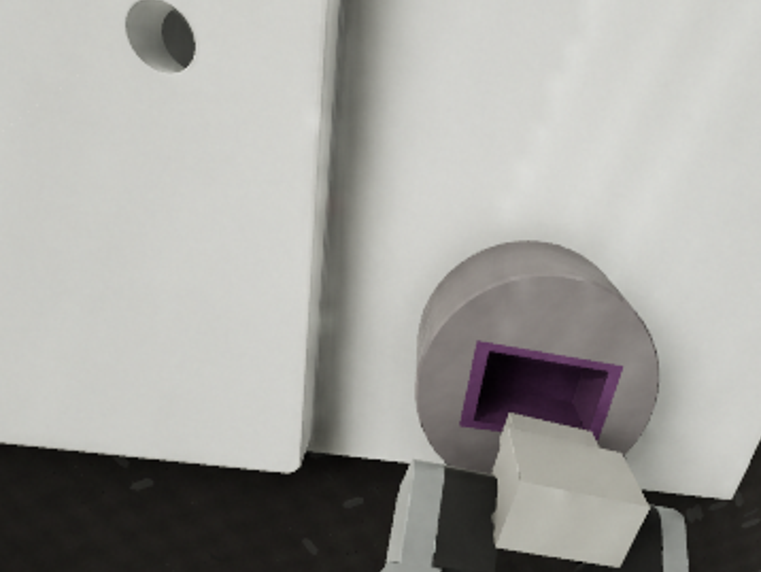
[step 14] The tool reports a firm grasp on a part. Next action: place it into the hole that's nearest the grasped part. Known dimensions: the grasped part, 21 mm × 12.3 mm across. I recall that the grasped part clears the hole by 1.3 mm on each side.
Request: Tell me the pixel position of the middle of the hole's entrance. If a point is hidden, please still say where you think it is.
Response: x=540, y=396
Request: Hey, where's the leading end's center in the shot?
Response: x=544, y=440
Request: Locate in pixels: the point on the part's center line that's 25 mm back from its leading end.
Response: x=572, y=523
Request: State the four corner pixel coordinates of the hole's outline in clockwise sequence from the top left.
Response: x=488, y=350, x=609, y=371, x=587, y=437, x=473, y=421
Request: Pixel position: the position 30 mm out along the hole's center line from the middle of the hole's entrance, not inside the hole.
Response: x=571, y=486
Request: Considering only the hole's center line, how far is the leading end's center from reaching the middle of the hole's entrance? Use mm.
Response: 7.4 mm
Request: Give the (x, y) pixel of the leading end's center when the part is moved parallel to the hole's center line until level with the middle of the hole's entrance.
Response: x=538, y=421
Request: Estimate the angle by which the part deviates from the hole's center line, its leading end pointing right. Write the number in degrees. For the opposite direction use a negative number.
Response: -1
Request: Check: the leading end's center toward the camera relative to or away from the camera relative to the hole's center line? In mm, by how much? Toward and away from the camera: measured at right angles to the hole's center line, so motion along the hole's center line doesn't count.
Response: away, 5.2 mm
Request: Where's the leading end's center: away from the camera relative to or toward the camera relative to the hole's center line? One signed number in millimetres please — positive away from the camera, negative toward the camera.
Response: 5.2
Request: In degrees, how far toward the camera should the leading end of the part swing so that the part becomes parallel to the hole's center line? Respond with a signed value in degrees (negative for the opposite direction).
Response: 0
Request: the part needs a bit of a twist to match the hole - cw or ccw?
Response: ccw
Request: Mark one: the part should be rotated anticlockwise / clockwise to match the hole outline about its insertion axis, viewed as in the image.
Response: anticlockwise
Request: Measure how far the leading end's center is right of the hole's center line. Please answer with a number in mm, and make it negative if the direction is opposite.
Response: -1.9
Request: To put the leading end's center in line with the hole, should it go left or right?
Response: right
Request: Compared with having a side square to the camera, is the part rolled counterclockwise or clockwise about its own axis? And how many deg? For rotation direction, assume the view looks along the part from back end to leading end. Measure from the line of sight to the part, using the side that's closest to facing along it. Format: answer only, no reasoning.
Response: clockwise, 35 degrees
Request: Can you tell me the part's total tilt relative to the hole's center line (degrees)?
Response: 1 degree
